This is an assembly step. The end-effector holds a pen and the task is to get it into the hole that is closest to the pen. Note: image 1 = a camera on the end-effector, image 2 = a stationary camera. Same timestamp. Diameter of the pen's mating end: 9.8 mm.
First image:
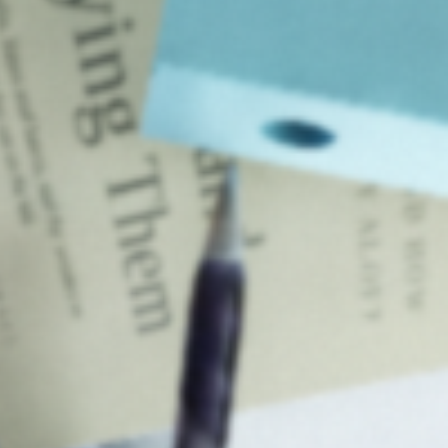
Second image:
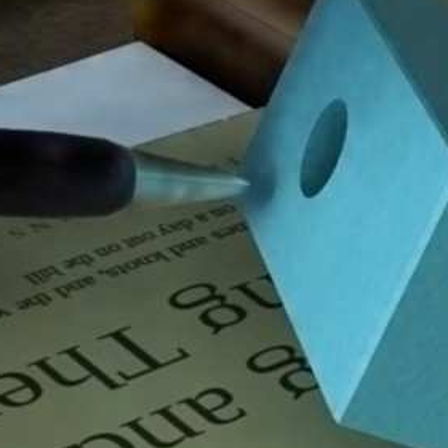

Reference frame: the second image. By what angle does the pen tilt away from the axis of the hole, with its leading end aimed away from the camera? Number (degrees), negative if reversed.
3

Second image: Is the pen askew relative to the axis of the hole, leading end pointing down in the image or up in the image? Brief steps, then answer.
Leading end at (251, 186)
20 mm back along its center line: (82, 177)
If it were straight, that would be at (90, 131)
The difference has a component of 45.9 px down in the image
At about 9.01 px/mm, that's 45.9 / 9.01 = 5.1 mm
Its back end leans asin(5.1 / 20) = 15° that way, so its leading end points up in the image
=> up

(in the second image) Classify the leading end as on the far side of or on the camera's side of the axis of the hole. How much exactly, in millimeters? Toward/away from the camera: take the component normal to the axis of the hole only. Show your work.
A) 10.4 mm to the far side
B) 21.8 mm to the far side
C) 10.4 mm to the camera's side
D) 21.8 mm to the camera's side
The second image: leading end at (251, 186), hole at (323, 148)
The first image: leading end at (232, 162), hole at (297, 134)
Let g be the gap along the axis, d the offset away from the second image's camera, and s the offset downward in the second image
s ≈ 6.6 mm
In the second image it looks 6.3 mm out along the axis: 0.94 g + 0.34 d = 6.3
In the first image it looks -9.3 mm across the axis (right is positive): -0.99 d + 0.15 s = -9.3
Solving: g = 2.9 mm, d = 10.4 mm
=> A

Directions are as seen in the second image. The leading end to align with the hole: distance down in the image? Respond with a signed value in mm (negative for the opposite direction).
-6.6
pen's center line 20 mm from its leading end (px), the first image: (218, 289)
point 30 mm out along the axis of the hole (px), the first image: (255, 333)
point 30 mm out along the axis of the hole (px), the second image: (74, 62)
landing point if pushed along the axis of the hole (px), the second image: (274, 194)
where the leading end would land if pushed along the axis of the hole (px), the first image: (236, 143)

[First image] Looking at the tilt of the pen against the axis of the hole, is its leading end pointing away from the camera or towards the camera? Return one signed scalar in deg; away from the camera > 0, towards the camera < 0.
-14

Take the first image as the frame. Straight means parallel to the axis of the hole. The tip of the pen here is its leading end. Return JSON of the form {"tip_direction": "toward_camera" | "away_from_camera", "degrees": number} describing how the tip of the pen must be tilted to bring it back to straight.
{"tip_direction": "away_from_camera", "degrees": 14}

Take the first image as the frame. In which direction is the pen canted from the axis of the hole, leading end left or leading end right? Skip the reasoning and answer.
left
